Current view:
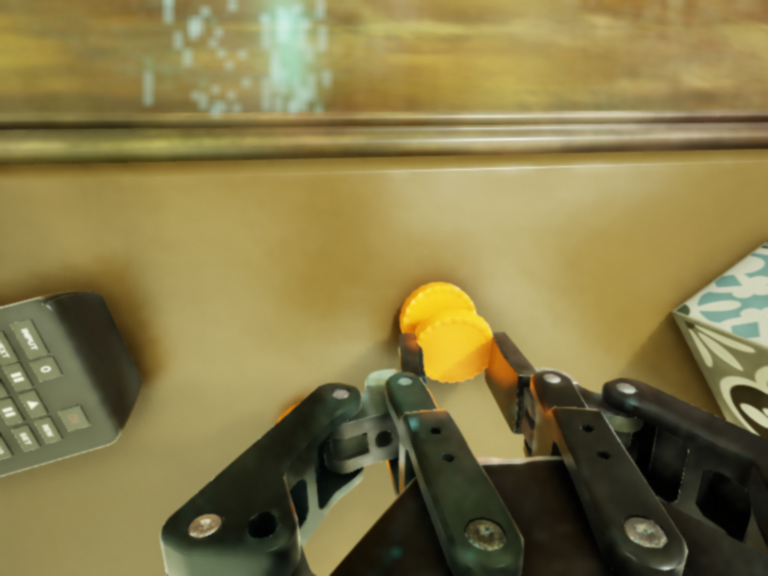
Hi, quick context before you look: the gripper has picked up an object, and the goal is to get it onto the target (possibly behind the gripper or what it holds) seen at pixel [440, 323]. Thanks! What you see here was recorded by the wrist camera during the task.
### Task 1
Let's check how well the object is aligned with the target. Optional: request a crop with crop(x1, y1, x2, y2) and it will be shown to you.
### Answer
crop(370, 240, 550, 420)
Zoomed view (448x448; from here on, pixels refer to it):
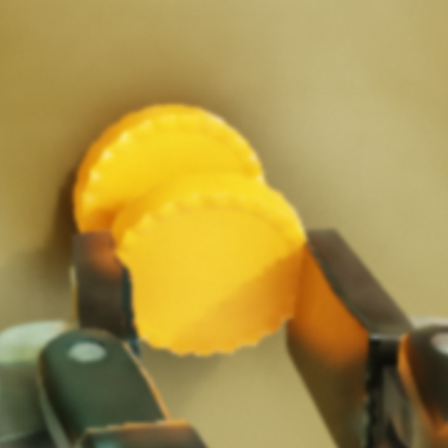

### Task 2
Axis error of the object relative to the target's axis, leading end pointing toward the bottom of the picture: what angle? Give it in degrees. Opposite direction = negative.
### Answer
-15

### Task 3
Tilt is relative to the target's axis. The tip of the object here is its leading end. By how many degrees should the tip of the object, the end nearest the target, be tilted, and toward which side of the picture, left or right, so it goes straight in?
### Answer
9° to the left

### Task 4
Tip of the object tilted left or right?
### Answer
Right

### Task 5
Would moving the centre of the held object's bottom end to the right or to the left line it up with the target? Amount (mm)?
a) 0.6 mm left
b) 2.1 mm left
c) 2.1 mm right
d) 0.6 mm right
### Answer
b

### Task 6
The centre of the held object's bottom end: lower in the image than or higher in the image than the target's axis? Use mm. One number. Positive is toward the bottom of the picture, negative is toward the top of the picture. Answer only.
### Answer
4.8

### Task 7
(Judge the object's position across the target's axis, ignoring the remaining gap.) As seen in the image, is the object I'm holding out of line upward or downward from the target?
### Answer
downward

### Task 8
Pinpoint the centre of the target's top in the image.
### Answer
(175, 207)

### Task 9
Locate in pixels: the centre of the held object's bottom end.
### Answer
(202, 253)

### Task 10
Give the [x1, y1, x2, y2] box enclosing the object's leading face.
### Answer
[103, 169, 303, 328]

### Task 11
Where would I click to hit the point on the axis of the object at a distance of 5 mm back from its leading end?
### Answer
(207, 273)

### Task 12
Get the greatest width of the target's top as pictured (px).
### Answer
193 px

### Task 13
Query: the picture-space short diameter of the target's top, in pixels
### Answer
172 px

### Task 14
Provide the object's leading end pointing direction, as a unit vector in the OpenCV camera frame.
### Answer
[-0.01, -0.51, 0.86]

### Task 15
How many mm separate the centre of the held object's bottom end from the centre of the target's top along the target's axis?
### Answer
8.6 mm

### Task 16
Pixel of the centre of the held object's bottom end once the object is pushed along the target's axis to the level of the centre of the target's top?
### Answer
(186, 233)

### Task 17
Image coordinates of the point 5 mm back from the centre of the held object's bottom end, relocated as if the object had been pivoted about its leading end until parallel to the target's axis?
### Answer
(213, 265)
